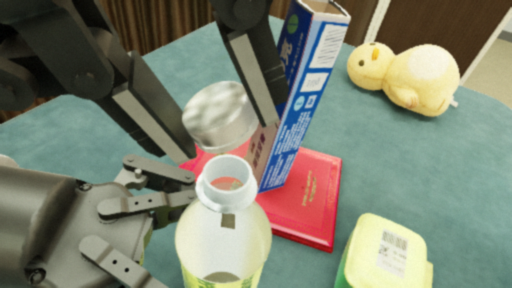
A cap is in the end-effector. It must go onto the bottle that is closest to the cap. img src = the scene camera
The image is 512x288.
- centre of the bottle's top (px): (227, 172)
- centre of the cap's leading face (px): (226, 125)
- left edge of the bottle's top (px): (202, 171)
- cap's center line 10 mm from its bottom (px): (215, 108)
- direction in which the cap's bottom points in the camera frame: [0.34, 0.61, 0.71]
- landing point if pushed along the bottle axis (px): (223, 179)
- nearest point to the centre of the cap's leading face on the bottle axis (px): (231, 118)
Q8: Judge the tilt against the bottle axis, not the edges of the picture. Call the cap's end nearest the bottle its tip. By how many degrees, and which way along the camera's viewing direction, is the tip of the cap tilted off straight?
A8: 4° away from the camera
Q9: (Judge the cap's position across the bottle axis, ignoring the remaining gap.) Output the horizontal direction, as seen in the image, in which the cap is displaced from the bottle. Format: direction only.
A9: left
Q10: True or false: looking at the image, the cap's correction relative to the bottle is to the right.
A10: True
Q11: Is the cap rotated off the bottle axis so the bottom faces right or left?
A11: right
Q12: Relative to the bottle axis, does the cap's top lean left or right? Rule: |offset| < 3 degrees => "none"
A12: left
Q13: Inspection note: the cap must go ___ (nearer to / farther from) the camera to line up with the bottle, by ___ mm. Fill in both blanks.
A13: Farther from, 5 mm
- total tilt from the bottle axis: 27 degrees
